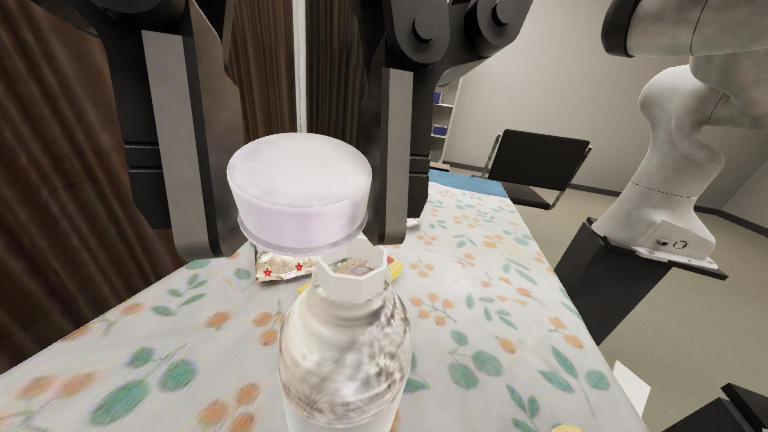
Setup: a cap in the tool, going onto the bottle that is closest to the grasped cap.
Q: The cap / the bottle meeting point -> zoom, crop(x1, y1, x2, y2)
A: crop(70, 52, 450, 432)
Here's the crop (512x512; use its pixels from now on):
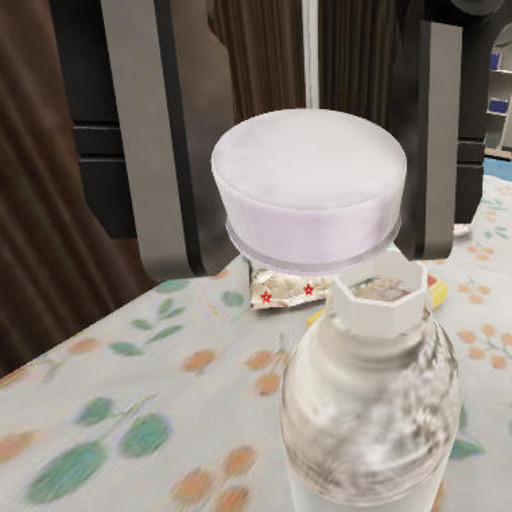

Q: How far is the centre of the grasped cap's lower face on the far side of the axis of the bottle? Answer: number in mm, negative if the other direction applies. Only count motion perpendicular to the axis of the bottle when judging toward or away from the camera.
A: -9.7

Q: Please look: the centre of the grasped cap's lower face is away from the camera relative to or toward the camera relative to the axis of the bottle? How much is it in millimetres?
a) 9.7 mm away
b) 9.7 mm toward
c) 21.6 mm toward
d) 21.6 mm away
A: b

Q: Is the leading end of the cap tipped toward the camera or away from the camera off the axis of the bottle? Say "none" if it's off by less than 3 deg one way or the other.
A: Away

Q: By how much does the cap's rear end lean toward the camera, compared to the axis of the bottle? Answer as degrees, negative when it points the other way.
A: 16

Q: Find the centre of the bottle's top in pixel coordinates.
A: (382, 272)

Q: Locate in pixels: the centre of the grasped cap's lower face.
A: (321, 210)

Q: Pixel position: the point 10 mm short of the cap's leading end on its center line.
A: (318, 167)

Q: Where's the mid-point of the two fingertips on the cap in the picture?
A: (319, 220)

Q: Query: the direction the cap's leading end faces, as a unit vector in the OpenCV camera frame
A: [-0.18, 0.71, 0.68]

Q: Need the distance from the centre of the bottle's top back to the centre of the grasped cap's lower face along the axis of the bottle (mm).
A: 23.2

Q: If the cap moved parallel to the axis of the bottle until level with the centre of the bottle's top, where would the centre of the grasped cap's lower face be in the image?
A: (325, 299)
